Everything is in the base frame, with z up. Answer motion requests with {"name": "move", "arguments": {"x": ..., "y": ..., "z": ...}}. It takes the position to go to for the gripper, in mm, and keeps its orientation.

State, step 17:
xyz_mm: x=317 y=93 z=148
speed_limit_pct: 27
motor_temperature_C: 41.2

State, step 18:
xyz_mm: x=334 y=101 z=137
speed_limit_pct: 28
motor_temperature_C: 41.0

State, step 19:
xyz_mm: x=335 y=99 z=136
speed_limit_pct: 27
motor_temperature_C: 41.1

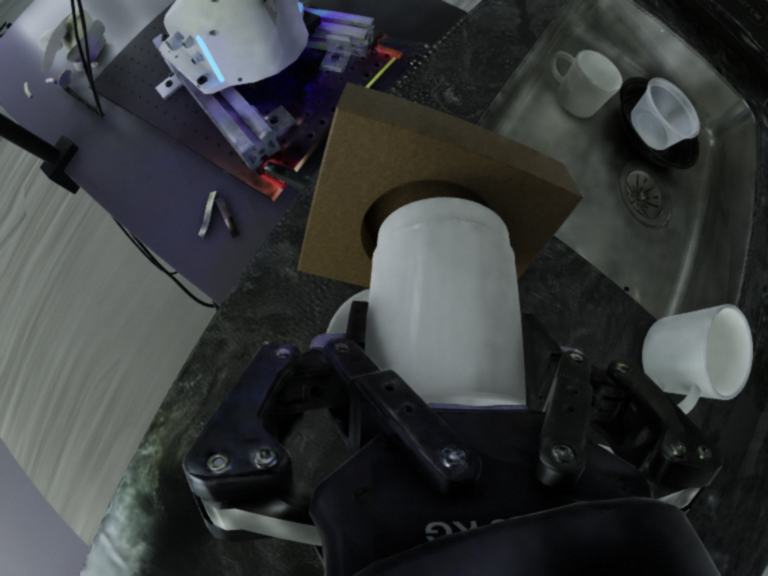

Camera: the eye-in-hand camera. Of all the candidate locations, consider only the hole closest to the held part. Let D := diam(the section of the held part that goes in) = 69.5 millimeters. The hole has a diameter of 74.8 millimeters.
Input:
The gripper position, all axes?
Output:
x=335 y=99 z=136

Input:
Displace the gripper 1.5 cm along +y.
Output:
{"name": "move", "arguments": {"x": 335, "y": 114, "z": 136}}

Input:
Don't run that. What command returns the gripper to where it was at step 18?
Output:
{"name": "move", "arguments": {"x": 334, "y": 101, "z": 137}}
